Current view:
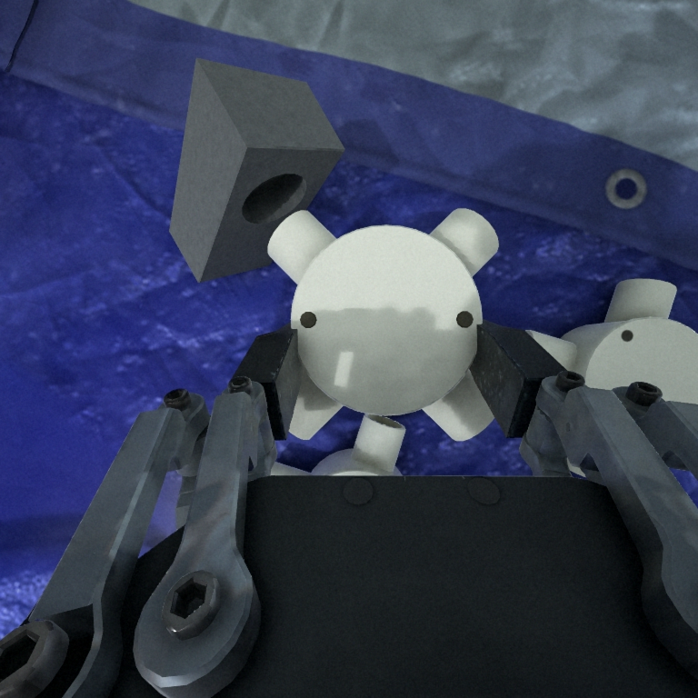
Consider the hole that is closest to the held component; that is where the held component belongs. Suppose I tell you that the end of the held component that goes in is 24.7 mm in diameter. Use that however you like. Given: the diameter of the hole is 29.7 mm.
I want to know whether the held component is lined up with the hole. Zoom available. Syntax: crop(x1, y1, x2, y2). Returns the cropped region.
crop(150, 120, 540, 510)
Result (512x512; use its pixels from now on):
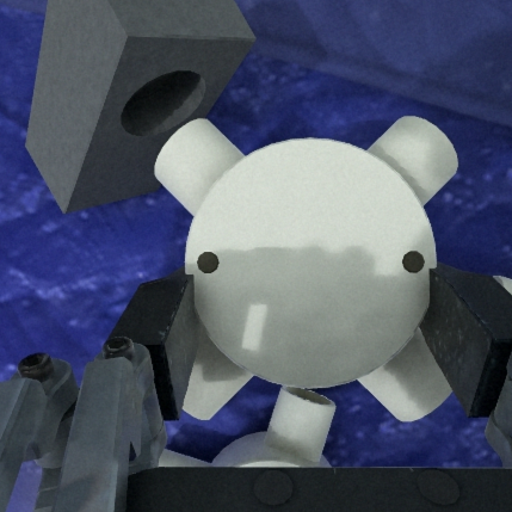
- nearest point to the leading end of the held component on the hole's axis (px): (187, 146)
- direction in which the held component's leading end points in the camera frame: [-0.71, -0.71, 0.03]
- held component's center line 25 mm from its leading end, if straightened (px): (221, 217)
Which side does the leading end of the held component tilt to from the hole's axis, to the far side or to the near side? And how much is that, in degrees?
1° to the far side
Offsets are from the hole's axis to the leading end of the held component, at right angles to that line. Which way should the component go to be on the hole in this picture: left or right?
right
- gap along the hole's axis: 14.9 mm
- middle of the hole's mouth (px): (164, 105)
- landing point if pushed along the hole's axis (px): (159, 109)
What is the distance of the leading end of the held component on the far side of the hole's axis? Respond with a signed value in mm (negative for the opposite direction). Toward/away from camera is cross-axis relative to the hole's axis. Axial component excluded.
+0.4
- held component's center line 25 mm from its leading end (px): (237, 204)
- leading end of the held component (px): (182, 149)
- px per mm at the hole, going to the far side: 1.7
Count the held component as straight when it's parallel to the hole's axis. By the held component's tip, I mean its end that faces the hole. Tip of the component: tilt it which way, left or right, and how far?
15° to the right
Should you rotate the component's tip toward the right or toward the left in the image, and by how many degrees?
Toward the right, 15°
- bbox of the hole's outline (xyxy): [120, 70, 205, 136]
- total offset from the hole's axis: 2.0 mm
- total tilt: 15°
